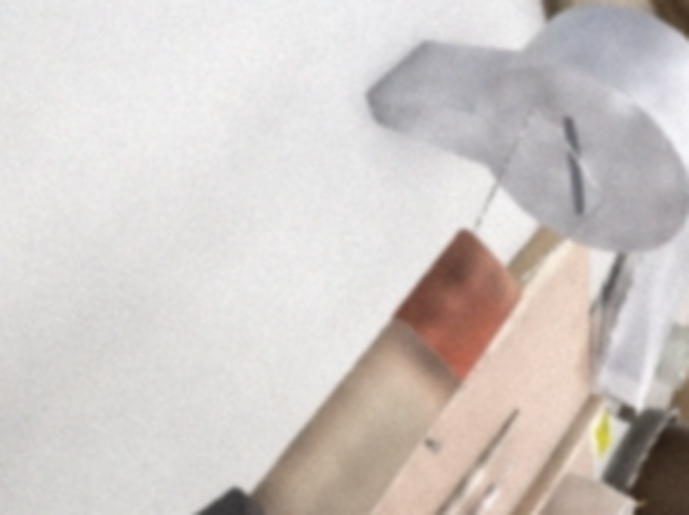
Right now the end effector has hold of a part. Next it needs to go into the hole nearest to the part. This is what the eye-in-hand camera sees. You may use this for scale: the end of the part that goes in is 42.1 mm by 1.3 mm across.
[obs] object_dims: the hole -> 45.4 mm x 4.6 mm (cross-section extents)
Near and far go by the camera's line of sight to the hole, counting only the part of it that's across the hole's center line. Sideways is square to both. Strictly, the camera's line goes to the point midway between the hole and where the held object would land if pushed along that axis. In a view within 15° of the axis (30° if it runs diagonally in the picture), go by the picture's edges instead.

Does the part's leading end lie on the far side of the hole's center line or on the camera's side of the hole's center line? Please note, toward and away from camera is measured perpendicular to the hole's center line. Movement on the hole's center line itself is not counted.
Camera's side

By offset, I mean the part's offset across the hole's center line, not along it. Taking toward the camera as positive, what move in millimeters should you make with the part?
-11.9 mm

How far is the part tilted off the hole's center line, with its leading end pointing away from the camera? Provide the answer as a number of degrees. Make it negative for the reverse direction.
-1

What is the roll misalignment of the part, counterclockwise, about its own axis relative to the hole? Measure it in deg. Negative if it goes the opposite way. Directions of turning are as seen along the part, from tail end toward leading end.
+29

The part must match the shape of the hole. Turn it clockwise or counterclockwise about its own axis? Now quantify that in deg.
29° clockwise

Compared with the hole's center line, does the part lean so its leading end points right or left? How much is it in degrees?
0°
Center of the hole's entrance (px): [575, 169]
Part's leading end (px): [573, 151]
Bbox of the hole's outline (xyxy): [563, 116, 584, 214]
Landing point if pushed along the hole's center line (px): [579, 143]
